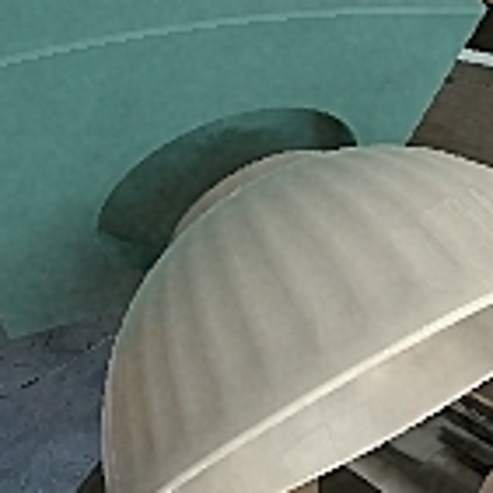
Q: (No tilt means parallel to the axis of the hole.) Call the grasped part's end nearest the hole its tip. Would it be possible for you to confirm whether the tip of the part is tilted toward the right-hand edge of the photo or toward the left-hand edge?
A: It is tilted toward the left-hand edge.
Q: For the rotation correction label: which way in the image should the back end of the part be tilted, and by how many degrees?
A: Left, 7°
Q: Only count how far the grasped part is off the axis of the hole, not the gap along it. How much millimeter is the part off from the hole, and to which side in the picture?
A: 5 mm to the right
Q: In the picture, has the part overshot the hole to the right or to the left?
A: It has overshot to the right.
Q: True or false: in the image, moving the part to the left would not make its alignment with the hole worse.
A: True
